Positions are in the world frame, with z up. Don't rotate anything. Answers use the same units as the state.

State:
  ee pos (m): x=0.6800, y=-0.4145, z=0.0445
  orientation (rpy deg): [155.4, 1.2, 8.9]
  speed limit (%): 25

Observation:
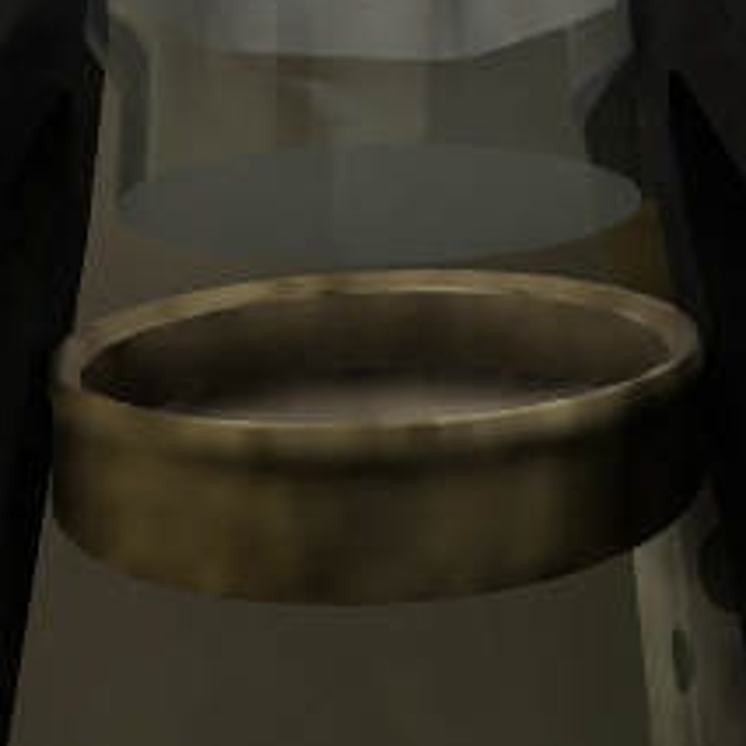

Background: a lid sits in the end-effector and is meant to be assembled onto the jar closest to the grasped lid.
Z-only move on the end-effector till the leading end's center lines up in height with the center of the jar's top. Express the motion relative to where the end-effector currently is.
x=0.0000, y=0.0000, z=-0.0083
